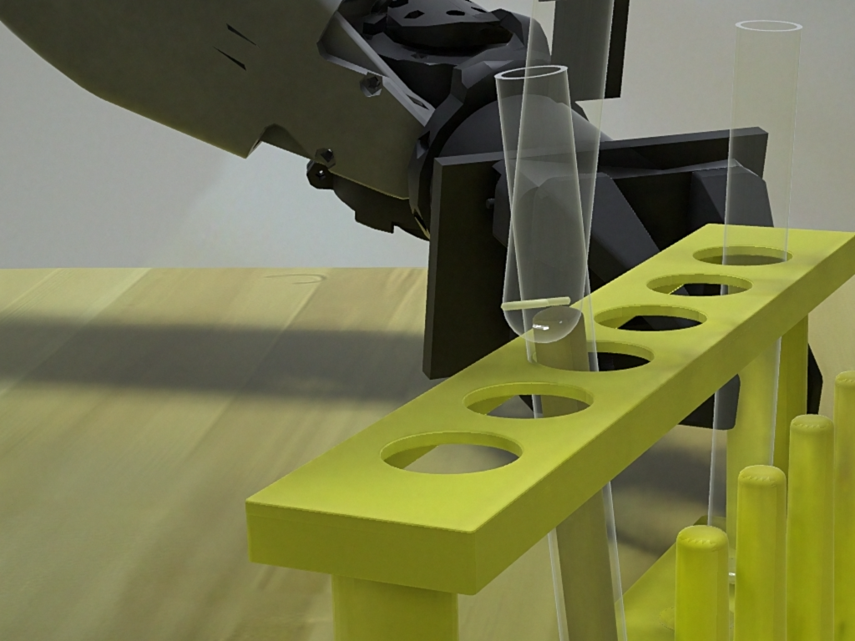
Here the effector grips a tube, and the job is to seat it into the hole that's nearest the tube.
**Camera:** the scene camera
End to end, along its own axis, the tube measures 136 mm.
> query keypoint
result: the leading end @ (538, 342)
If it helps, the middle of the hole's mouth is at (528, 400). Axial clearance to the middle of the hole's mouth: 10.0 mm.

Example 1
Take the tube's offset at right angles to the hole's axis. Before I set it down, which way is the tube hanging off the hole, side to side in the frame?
Right
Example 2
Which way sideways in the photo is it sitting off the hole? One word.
right
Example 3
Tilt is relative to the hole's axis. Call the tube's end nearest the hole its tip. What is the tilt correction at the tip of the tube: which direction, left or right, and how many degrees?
Right, 6°
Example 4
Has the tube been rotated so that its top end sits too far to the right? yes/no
yes
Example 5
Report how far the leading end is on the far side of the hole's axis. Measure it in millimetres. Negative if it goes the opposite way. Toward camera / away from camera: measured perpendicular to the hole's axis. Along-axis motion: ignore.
1.8
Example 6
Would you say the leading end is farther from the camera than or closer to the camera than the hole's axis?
farther
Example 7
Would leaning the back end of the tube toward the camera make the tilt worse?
No
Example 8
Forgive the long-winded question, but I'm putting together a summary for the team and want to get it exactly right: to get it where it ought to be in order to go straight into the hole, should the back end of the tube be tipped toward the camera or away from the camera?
Toward
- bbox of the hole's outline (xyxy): [463, 382, 593, 419]
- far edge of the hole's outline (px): (528, 382)
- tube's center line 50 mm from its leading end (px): (567, 56)
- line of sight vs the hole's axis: 74°
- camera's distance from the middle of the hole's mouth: 34.9 cm
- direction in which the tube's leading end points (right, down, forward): [-0.09, 0.99, 0.10]
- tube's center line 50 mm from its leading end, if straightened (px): (537, 57)
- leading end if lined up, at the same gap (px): (528, 345)
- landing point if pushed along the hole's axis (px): (538, 397)
